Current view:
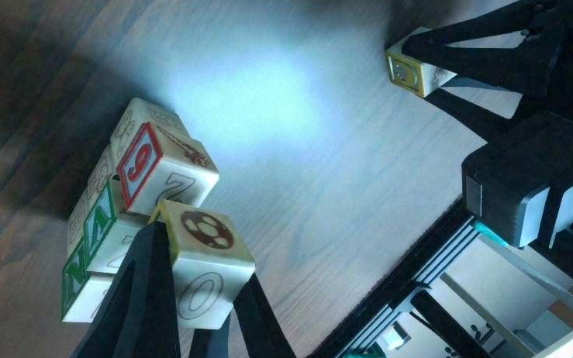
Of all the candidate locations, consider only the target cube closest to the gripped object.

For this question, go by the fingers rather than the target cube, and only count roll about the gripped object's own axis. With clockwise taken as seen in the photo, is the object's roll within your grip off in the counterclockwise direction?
Yes

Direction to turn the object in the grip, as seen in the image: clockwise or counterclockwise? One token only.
clockwise

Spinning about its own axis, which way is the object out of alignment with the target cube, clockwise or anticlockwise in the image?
It's out anticlockwise.

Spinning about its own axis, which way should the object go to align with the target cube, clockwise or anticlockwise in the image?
It should go clockwise.

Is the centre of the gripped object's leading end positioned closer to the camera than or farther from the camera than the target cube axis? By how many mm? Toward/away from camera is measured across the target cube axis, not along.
Farther, 12 mm

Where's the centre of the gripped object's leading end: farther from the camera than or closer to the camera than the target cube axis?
Farther

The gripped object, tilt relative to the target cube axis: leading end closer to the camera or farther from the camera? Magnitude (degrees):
Farther, 7.3°

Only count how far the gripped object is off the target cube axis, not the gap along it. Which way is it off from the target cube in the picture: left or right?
Left

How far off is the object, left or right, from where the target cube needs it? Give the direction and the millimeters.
5 mm left
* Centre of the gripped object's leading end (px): [179, 235]
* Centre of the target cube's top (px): [175, 193]
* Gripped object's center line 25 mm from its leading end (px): [196, 283]
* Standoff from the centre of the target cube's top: 11 mm
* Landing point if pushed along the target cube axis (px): [172, 216]
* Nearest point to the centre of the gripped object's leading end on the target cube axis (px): [182, 212]
